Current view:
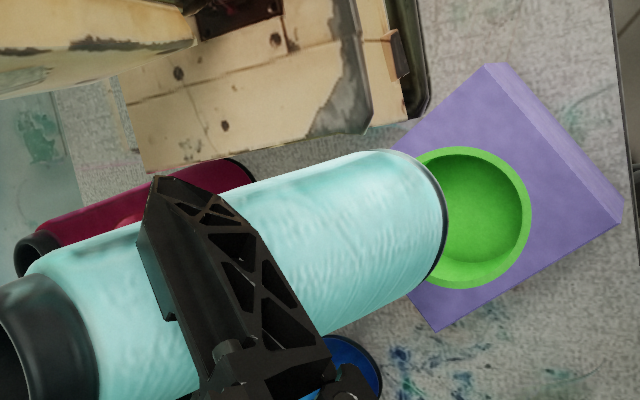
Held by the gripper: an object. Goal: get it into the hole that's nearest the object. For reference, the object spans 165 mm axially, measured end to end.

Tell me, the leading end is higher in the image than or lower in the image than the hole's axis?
Higher
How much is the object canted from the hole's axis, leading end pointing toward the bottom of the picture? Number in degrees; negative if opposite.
3
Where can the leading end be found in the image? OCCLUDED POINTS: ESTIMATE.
(376, 222)
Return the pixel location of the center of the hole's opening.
(452, 217)
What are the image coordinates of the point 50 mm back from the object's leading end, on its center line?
(310, 247)
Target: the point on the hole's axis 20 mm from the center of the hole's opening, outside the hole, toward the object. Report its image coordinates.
(440, 227)
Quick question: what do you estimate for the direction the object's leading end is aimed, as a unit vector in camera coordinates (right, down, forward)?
[0.59, -0.16, 0.79]
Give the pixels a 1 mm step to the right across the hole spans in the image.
1.8
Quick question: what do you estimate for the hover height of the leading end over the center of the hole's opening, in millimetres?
62.0 mm
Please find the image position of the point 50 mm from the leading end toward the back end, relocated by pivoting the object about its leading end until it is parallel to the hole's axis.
(321, 255)
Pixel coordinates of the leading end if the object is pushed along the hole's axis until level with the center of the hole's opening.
(423, 193)
